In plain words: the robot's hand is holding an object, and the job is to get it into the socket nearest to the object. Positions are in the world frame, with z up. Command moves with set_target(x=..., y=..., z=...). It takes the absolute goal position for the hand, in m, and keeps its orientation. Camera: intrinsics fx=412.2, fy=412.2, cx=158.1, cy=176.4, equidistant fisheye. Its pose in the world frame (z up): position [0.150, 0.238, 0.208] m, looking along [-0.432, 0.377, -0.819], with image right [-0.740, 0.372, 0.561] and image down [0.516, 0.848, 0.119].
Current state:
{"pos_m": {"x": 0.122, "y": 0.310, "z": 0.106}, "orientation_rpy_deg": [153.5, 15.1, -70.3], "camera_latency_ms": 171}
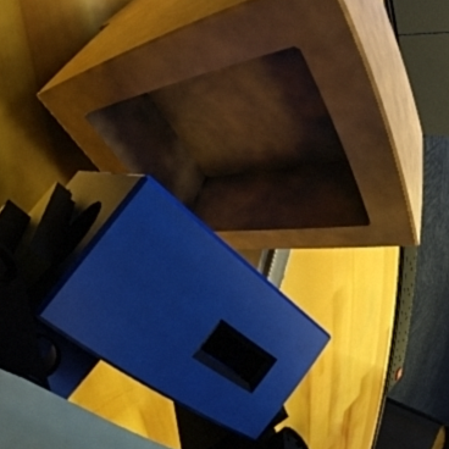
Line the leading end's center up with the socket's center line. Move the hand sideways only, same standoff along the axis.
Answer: set_target(x=0.122, y=0.310, z=0.107)
